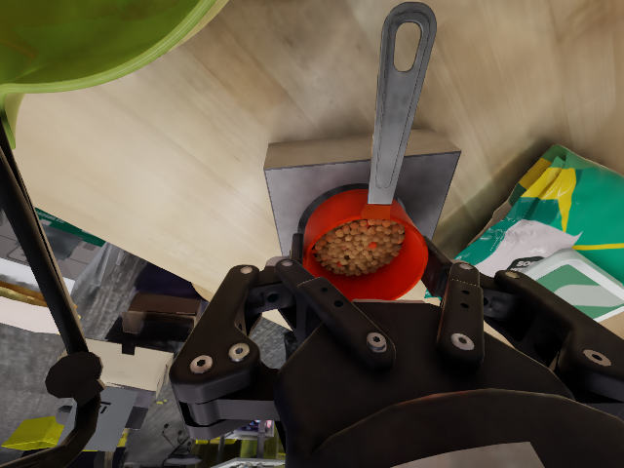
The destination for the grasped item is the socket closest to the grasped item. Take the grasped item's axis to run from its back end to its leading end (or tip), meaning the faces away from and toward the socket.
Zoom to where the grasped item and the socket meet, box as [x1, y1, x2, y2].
[230, 120, 420, 310]
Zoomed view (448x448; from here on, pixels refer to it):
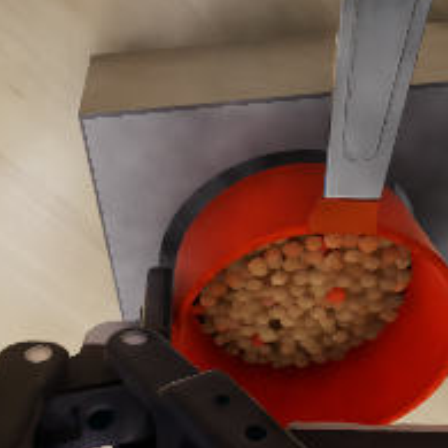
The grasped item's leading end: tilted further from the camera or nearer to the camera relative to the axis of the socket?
Further
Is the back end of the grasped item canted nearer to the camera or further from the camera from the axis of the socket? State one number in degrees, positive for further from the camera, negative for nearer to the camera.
-6.5
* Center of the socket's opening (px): [286, 263]
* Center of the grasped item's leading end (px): [295, 273]
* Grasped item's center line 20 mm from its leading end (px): [307, 316]
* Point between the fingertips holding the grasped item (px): [296, 288]
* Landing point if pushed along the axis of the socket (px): [292, 260]
